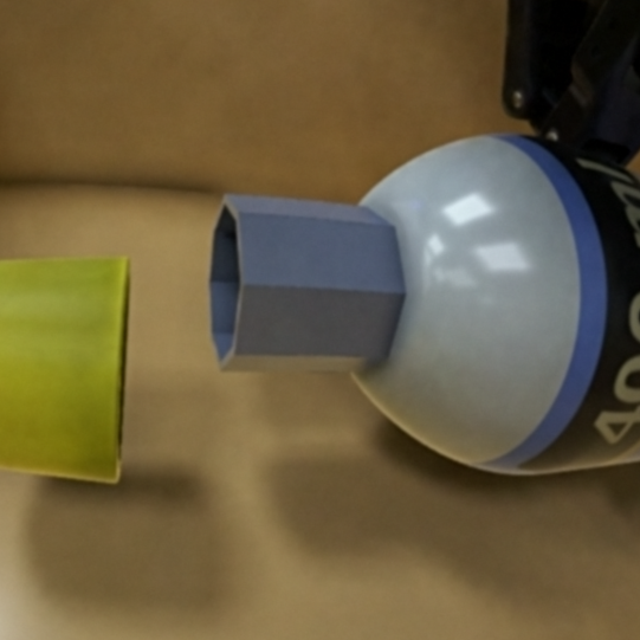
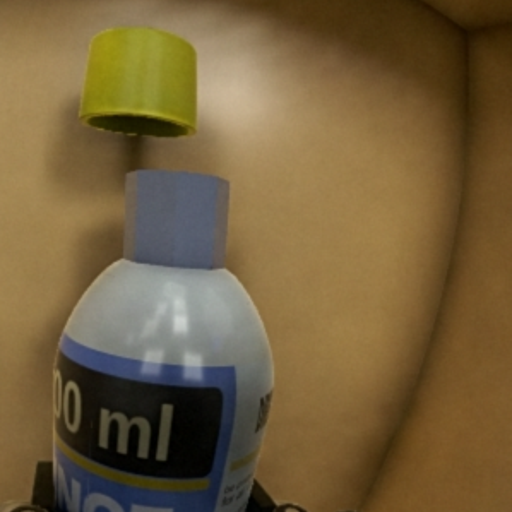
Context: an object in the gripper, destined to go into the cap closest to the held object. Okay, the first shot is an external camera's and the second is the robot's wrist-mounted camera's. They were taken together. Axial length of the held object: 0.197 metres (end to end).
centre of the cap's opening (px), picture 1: [123, 369]
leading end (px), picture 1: [222, 282]
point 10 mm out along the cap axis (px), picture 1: [189, 373]
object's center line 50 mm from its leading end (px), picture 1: [482, 300]
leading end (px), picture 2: [177, 176]
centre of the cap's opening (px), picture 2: [137, 126]
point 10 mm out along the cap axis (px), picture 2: [134, 158]
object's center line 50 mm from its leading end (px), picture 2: [166, 349]
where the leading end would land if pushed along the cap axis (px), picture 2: [182, 126]
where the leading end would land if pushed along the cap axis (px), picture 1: [129, 276]

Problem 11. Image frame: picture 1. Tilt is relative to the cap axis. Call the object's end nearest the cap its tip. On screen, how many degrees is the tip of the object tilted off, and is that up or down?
3.2°, down

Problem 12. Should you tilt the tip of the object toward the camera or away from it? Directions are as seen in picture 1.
away

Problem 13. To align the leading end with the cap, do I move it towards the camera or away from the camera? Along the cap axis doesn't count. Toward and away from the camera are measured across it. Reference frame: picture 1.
towards

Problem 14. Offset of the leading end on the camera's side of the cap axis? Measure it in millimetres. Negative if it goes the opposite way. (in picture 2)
8

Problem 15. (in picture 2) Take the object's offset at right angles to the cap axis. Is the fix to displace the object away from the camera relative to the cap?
Yes

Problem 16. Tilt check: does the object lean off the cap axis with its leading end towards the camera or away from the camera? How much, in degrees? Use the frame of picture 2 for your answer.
away, 0.9 deg

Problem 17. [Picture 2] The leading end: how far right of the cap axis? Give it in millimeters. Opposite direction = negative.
12

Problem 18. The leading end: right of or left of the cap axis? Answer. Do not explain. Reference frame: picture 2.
right

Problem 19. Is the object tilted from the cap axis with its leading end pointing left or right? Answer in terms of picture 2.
left
